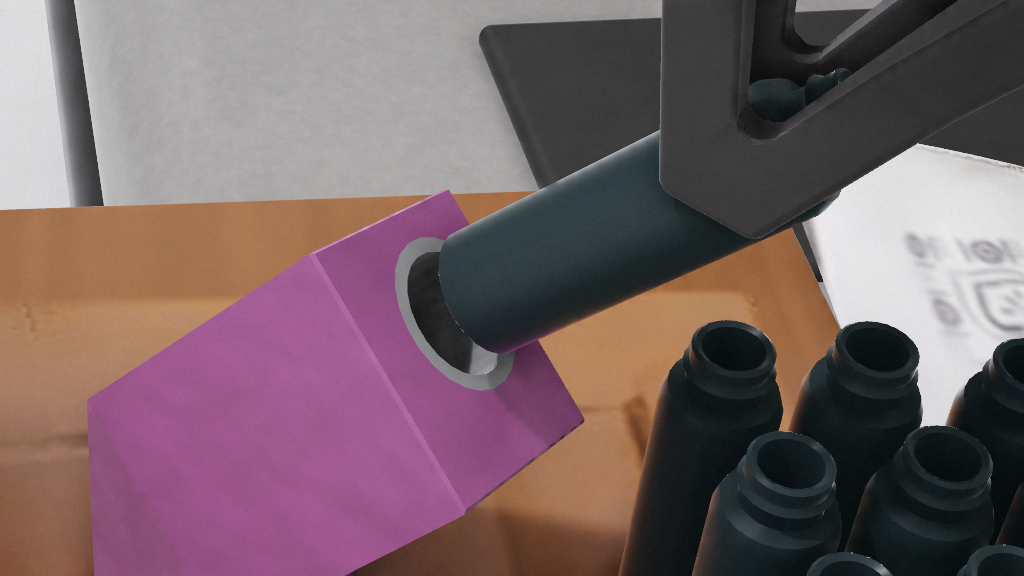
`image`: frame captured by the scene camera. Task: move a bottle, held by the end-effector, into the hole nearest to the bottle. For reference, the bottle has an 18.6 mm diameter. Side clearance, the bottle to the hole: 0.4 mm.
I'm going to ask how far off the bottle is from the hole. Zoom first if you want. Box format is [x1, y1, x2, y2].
[270, 0, 740, 470]
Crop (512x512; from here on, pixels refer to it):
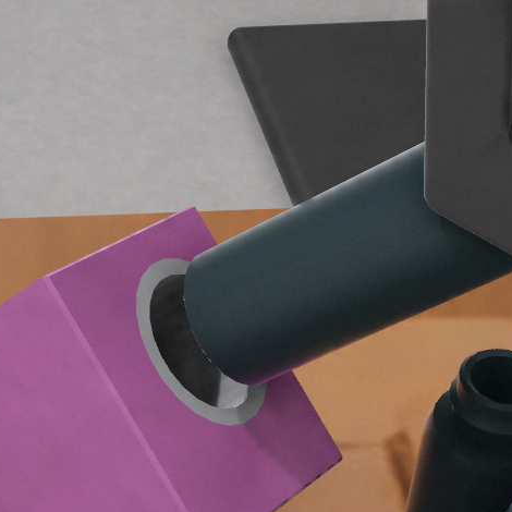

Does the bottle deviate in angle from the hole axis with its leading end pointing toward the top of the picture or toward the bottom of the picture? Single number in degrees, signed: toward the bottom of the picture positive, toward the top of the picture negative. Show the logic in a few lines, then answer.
Leading end at (227, 319)
30 mm back along its center line: (410, 233)
If it were straight, that would be at (401, 216)
The difference has a component of 19.5 px toward the bottom of the picture
At about 8.16 px/mm, that's 19.5 / 8.16 = 2.4 mm
Its tail end leans asin(2.4 / 30) = 5° that way, so its leading end points toward the top of the picture
=> -5

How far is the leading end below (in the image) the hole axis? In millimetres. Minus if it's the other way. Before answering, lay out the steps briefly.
Leading end at (227, 319), hole at (203, 340)
Gap along the axis ≈ 5.1 mm
Pushed straight in, it lands at (200, 336)
Its miss has a component of 5.4 px toward the top of the picture
Scale that way ≈ 7.59 px/mm
Offset = 5.4 / 7.59 = 0.7 mm
=> -0.7

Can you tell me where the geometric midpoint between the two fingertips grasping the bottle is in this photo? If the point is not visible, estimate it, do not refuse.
(499, 192)

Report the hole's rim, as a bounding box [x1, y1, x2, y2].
[149, 274, 254, 408]

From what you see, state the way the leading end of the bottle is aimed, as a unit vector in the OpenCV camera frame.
[-0.76, 0.35, 0.55]
